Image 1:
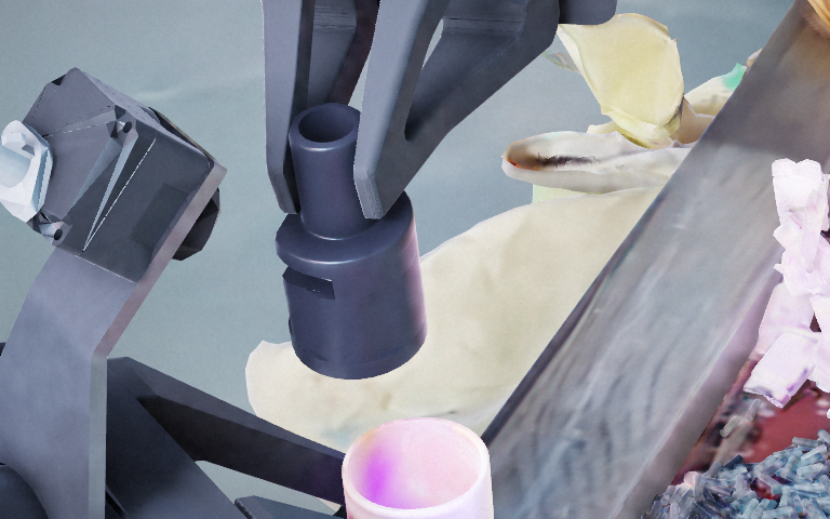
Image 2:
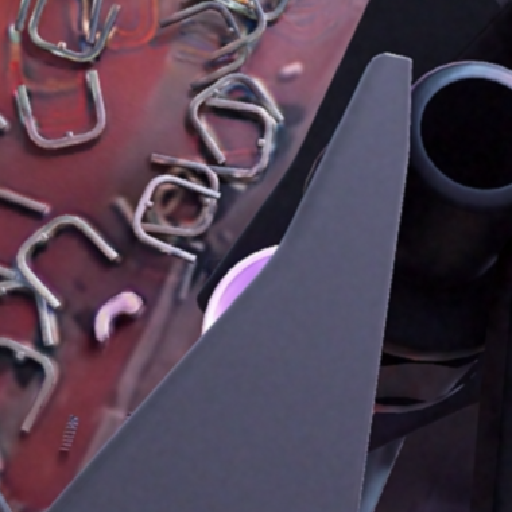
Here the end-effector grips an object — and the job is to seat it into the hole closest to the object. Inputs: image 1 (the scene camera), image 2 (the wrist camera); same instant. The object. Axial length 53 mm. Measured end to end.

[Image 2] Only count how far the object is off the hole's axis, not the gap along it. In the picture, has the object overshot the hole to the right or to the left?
It has overshot to the right.
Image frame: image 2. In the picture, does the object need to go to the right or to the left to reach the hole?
It needs to go to the left.
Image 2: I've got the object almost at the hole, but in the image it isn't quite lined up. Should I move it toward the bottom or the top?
top
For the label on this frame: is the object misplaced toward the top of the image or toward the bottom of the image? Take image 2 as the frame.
Bottom
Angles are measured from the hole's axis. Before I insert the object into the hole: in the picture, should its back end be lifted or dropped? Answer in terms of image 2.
Dropped
